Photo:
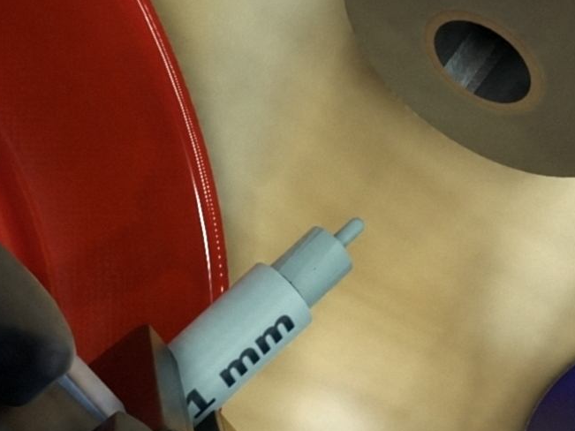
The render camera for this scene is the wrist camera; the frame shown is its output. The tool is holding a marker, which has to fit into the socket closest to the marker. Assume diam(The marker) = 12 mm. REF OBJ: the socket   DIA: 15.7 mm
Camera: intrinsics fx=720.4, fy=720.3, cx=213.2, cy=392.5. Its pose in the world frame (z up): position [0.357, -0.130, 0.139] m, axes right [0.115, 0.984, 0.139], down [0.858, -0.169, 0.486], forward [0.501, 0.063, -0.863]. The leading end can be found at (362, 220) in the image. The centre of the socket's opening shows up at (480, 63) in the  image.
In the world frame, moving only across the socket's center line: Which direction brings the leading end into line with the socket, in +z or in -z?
+z
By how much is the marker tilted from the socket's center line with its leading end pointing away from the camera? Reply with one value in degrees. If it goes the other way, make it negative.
7
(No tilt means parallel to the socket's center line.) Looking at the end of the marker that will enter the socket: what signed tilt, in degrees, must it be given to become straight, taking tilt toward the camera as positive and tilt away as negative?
7°
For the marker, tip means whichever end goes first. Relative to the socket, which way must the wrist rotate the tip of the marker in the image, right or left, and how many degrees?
Left, 10 degrees
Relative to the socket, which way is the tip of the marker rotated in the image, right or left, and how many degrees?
Right, 10 degrees
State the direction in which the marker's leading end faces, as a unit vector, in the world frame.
[-0.44, 0.84, -0.33]
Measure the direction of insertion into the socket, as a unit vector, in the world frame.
[-0.62, 0.73, -0.29]
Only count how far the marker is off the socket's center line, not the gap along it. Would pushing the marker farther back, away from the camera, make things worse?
Yes
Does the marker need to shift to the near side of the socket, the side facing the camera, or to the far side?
near
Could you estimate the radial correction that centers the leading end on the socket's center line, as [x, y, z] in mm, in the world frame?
[-2.9, -0.5, 4.9]
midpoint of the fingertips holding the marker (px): (136, 420)
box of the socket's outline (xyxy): [434, 20, 531, 103]
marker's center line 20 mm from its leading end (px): (267, 308)
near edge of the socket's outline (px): (501, 36)
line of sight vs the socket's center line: 60 degrees
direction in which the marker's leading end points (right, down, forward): [0.73, -0.68, 0.11]
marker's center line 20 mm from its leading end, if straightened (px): (281, 326)
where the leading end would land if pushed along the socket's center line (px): (467, 81)
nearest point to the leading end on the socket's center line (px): (369, 210)
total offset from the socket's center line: 5.8 mm
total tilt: 12 degrees
